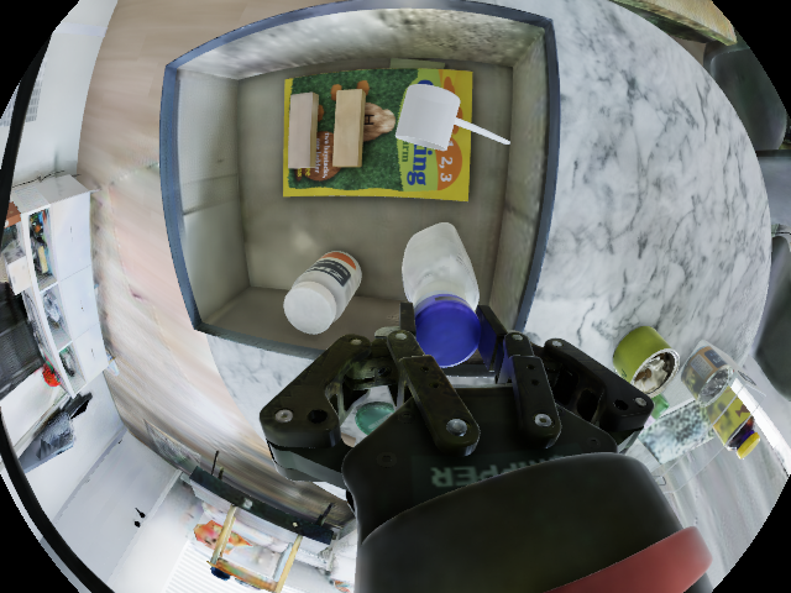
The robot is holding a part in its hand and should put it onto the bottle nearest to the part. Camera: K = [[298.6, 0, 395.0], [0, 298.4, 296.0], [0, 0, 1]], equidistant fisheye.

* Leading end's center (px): [442, 324]
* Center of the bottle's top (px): [440, 315]
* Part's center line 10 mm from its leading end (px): [444, 332]
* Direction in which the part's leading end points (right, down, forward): [0.01, -0.32, 0.95]
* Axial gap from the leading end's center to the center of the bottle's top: 16.3 mm
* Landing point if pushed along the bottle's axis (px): [442, 311]
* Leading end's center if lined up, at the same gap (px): [440, 329]

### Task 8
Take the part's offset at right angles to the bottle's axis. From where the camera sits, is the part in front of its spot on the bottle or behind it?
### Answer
in front

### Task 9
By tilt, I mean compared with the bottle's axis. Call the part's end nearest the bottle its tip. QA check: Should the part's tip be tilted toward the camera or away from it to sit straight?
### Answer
The tip should be tilted 6° toward the camera.

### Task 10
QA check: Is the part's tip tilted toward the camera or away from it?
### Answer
The tip is tilted 6° away from the camera.

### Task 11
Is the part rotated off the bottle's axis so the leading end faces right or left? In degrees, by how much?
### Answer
8° left
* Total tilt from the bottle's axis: 10°
